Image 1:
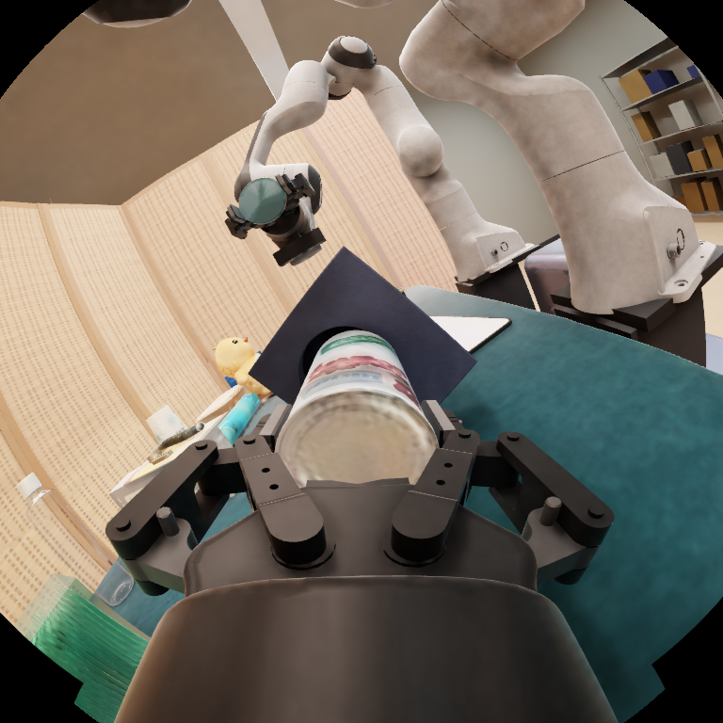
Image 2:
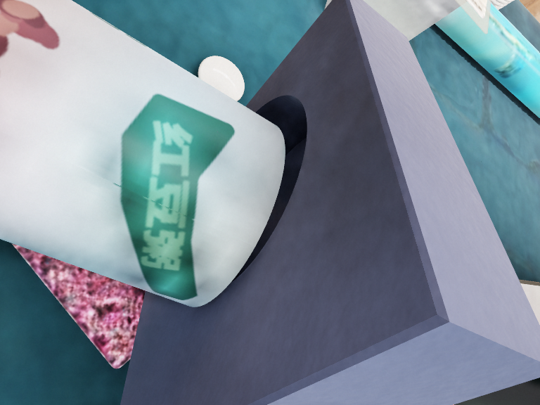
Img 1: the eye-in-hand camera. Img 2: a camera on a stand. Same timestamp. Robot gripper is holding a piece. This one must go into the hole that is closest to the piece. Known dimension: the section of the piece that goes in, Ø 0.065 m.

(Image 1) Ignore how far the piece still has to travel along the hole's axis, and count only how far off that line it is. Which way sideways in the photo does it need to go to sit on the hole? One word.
left

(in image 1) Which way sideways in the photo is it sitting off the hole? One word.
right
